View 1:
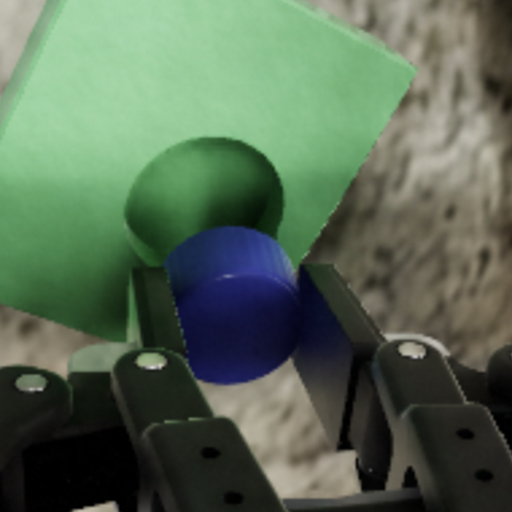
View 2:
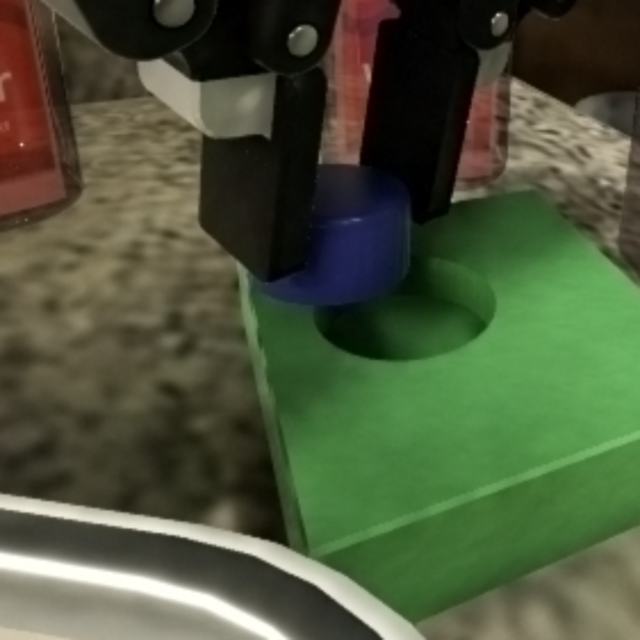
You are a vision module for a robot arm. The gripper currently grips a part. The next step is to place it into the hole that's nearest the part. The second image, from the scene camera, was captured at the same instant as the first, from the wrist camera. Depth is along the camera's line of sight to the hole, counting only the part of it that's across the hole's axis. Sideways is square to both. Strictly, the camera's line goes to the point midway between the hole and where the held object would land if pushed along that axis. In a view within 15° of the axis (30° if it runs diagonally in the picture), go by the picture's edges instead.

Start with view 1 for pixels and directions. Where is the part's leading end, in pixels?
(224, 287)

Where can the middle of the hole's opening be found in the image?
(205, 212)

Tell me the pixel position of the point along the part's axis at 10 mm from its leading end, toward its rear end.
(231, 313)

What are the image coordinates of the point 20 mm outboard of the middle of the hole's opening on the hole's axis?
(226, 261)

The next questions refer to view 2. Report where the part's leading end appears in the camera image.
(330, 264)

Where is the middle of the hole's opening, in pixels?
(407, 302)

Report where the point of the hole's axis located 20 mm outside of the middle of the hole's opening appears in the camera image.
(407, 211)

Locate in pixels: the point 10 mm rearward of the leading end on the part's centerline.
(331, 219)

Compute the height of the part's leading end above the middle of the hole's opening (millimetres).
3.4

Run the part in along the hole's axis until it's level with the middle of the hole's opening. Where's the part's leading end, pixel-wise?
(331, 279)

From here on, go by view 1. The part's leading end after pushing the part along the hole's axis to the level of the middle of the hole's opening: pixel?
(221, 278)

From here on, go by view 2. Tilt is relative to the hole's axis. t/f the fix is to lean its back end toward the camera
true

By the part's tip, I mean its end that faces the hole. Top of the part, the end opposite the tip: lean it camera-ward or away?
Camera-ward

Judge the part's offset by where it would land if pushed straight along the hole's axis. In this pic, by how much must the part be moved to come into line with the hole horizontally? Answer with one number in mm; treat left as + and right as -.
-14.5 mm

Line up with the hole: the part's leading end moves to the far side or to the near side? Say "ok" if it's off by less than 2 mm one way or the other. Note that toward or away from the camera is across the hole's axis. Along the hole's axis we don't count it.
Near side

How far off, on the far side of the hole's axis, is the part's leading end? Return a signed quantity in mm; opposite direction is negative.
+10.3
